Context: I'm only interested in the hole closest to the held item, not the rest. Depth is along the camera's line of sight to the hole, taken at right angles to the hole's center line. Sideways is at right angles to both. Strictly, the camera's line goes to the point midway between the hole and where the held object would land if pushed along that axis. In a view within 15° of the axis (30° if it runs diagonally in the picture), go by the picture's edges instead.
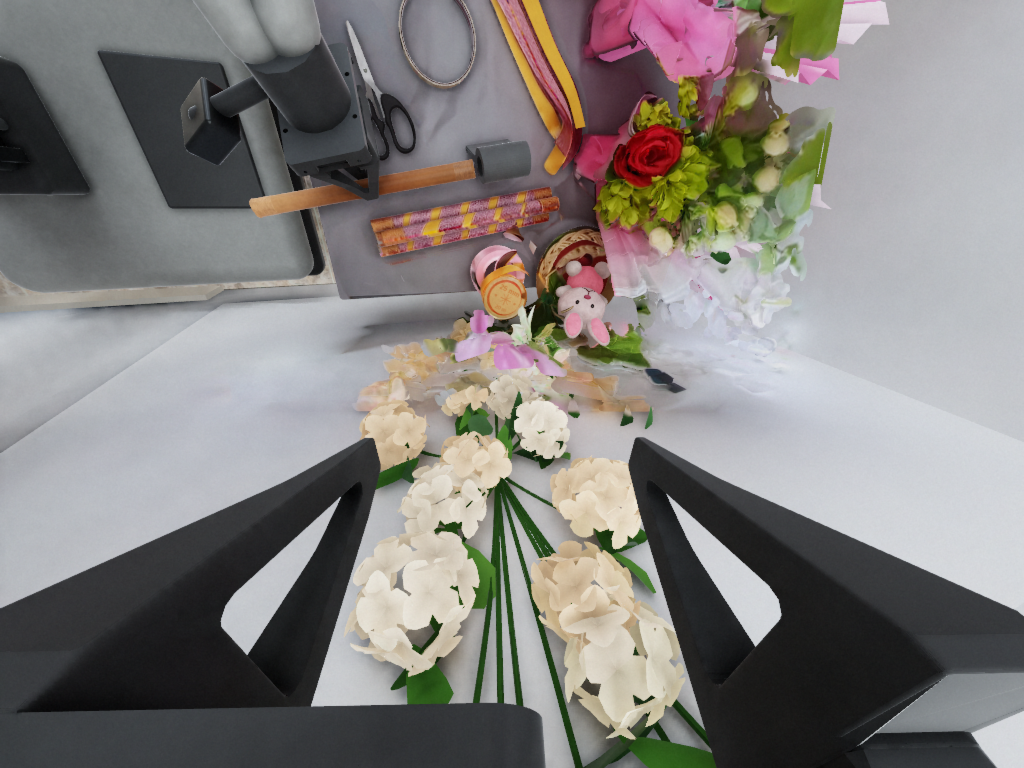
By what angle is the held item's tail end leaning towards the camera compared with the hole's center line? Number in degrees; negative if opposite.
-9
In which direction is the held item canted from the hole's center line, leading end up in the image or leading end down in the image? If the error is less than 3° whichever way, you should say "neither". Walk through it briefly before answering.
Leading end at (474, 168)
50 mm back along its center line: (430, 176)
If it were straight, that would be at (430, 176)
The difference has a component of 0.4 px down in the image
At about 1.08 px/mm, that's 0.4 / 1.08 = 0.4 mm
Its tail end leans asin(0.4 / 50) = 0° that way
So: neither
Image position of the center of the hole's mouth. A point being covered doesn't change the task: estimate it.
(479, 166)
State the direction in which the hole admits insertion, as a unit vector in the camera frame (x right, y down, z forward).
[0.94, -0.29, 0.18]
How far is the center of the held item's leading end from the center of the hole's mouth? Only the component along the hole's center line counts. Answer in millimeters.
8.7 mm
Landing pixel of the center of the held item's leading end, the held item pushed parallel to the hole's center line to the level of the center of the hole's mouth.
(481, 167)
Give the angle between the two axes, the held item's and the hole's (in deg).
9°
